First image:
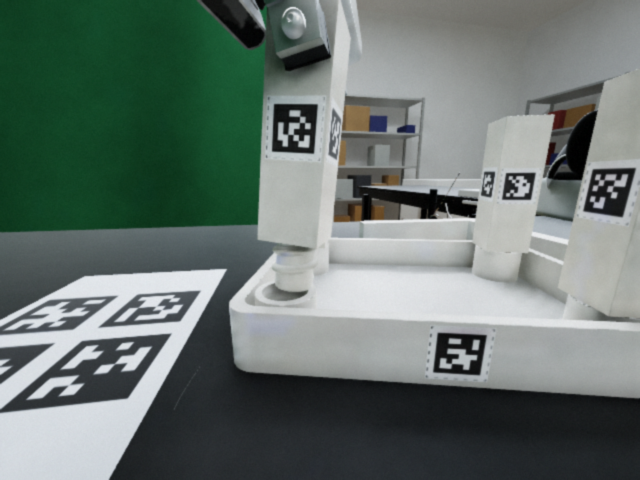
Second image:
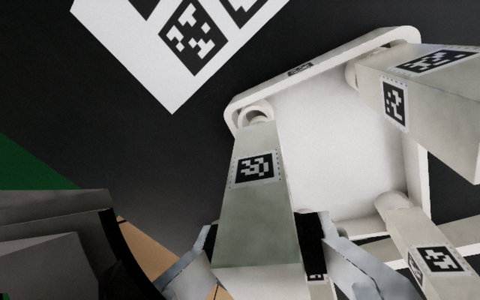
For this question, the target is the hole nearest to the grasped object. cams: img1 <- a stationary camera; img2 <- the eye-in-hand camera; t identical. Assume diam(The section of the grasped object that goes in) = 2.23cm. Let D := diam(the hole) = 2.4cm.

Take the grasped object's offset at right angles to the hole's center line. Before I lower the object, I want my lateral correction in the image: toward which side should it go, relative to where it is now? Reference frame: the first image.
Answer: The left.
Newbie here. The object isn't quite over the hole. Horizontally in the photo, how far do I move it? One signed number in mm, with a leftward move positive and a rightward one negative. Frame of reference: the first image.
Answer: +4.4 mm
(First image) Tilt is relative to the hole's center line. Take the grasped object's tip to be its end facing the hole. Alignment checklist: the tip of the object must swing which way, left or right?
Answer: right
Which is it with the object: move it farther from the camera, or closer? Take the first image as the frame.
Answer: Move it closer to the camera, 2.7 mm.
